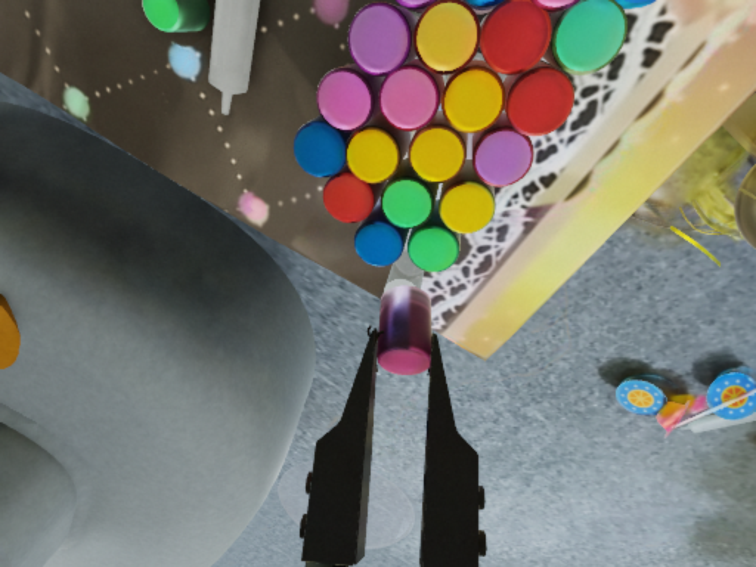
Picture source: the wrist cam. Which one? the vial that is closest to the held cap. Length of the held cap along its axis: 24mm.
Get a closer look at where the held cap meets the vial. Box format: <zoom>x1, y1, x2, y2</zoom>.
<zoom>330, 260, 480, 410</zoom>
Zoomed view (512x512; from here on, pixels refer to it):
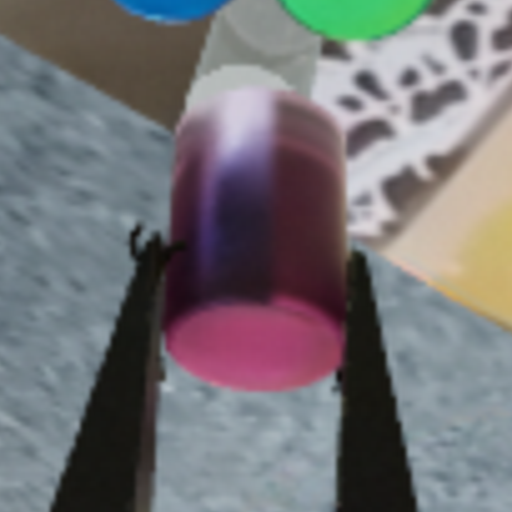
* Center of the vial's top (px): [245, 117]
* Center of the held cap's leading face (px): [259, 142]
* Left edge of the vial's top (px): [185, 102]
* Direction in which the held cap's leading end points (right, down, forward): [0.06, -0.75, 0.66]
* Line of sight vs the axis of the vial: 33°
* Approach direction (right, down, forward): [0.18, -0.50, 0.85]
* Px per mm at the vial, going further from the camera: 8.2
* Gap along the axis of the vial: 5.2 mm
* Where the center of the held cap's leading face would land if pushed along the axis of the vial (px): [266, 115]
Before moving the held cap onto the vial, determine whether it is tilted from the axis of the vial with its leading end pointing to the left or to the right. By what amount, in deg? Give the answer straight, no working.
10° left
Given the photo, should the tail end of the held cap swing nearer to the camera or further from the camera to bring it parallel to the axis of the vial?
Nearer
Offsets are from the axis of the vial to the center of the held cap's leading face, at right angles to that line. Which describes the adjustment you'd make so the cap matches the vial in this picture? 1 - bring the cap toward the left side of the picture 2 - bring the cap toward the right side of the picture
1
